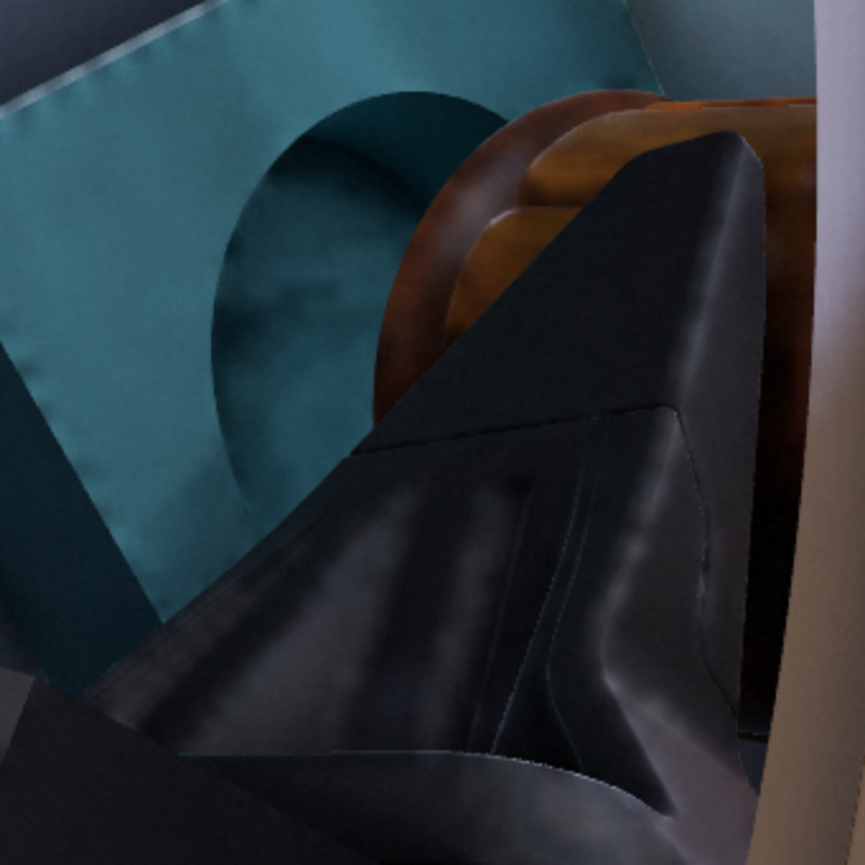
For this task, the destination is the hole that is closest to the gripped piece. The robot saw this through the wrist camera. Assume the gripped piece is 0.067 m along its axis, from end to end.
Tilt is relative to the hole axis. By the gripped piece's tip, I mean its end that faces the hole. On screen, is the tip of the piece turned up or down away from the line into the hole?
up
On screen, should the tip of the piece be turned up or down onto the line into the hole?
down
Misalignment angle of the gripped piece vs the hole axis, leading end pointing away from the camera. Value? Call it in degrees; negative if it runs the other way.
1
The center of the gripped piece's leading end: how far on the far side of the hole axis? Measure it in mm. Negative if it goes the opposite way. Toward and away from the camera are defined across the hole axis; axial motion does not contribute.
-1.7
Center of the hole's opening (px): [457, 378]
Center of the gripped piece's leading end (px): [604, 404]
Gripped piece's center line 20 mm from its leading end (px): [768, 416]
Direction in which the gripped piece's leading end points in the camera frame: [-0.71, -0.04, 0.70]
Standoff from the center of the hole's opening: 22.1 mm
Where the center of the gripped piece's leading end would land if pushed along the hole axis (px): [452, 423]
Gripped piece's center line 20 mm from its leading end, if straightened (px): [768, 385]
